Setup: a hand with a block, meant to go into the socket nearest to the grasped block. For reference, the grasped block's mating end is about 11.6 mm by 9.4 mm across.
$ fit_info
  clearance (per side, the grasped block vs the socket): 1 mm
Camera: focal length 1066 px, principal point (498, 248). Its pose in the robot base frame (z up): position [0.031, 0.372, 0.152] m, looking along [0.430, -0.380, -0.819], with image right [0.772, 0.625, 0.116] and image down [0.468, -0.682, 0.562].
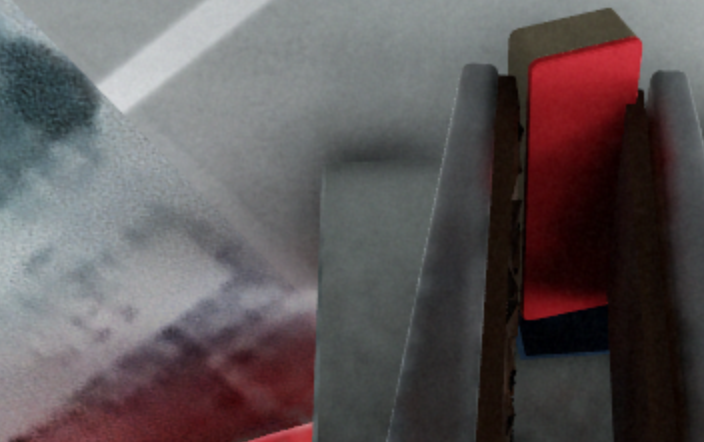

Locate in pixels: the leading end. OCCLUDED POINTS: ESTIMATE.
(556, 293)
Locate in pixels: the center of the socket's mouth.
(571, 324)
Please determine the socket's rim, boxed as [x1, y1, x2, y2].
[513, 294, 632, 356]
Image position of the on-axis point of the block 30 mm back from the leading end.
(568, 64)
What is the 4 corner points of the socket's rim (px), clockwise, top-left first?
(513, 300), (613, 294), (632, 349), (525, 356)
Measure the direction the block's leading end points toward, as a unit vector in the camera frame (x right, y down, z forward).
[-0.01, 0.83, 0.56]
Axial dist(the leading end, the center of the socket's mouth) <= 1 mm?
no
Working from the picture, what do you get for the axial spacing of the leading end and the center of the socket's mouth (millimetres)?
8.7 mm
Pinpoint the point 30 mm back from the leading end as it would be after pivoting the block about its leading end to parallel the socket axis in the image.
(570, 65)
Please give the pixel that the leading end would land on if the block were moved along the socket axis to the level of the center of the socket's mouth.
(553, 348)
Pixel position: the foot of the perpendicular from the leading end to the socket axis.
(575, 269)
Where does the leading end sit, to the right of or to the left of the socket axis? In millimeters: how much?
left, 2.1 mm
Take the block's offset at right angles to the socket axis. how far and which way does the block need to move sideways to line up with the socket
2.1 mm right
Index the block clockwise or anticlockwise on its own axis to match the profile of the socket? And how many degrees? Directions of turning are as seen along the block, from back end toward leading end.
clockwise, 6.9°
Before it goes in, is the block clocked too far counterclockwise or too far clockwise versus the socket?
counterclockwise
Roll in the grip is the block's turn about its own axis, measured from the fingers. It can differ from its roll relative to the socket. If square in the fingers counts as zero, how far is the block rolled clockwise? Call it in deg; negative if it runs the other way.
-15.6
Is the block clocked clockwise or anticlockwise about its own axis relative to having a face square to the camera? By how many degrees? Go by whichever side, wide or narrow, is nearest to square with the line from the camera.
anticlockwise, 18.1°
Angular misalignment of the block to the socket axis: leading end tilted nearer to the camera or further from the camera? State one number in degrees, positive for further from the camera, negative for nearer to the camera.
-0.5
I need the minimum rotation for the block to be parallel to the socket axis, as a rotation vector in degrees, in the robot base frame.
[0, 0, 0]
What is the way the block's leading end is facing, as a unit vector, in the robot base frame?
[0.62, -0.79, 0.01]
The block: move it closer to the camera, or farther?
Farther
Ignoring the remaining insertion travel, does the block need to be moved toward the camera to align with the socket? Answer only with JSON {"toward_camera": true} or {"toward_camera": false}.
{"toward_camera": false}
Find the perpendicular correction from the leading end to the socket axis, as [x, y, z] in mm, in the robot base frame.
[2.5, 1.9, -4.6]
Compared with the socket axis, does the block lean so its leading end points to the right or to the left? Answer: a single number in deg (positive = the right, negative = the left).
+0.3
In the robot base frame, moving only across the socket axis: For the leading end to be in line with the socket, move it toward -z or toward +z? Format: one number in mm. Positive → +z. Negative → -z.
-4.6
